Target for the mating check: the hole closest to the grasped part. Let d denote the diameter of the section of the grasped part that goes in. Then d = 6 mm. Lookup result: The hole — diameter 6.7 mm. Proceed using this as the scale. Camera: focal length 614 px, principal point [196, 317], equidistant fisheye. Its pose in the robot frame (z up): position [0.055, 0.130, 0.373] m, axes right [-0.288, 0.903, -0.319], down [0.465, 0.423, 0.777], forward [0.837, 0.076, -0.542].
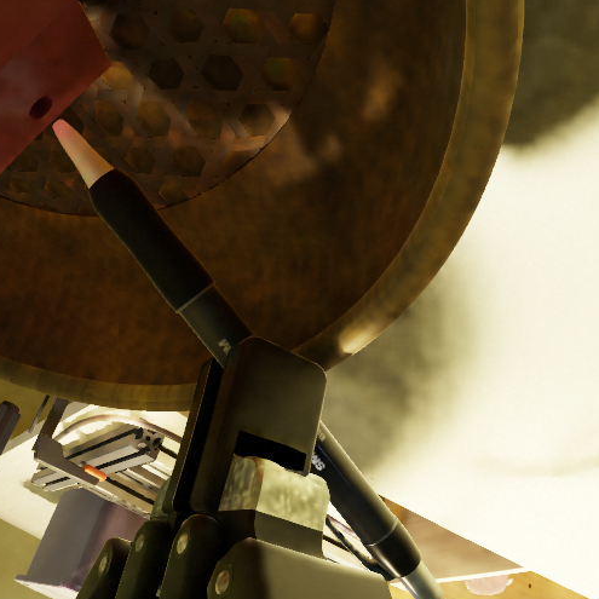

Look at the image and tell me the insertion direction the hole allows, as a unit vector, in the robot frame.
[0.00, -0.91, -0.41]
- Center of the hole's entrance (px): [41, 108]
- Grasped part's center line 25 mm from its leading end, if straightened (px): [130, 193]
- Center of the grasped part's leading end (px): [57, 122]
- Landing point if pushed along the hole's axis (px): [44, 111]
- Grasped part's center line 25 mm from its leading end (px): [124, 207]

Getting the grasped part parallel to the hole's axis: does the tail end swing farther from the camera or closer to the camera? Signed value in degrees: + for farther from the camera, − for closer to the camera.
-10
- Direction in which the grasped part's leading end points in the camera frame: [-0.62, -0.78, -0.04]

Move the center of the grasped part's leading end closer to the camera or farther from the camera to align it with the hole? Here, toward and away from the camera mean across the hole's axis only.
Closer

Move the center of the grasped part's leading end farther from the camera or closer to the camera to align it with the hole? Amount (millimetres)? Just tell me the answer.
2.1 mm closer

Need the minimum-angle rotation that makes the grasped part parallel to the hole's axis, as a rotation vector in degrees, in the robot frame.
[0, -5, 11]

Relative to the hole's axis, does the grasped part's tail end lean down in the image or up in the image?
Down

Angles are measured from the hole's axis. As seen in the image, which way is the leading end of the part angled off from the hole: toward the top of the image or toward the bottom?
top
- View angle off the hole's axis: 57 degrees
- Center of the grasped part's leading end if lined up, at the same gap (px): [53, 119]

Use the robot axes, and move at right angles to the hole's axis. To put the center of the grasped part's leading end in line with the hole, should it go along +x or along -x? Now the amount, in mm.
1.7 mm -x
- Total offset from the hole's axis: 2.1 mm
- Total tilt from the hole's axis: 13 degrees
